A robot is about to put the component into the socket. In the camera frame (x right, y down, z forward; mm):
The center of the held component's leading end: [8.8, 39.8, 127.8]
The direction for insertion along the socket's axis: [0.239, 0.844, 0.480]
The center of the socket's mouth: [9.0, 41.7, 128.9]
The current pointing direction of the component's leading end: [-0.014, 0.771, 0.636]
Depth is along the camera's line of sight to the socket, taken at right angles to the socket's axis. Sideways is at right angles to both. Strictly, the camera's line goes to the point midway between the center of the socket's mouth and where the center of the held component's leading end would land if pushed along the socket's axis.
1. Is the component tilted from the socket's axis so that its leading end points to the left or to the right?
left
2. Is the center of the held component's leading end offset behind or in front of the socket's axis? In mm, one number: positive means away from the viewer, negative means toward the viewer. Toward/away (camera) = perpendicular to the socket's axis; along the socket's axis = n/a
0
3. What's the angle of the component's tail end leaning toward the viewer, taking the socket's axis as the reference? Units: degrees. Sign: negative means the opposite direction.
12
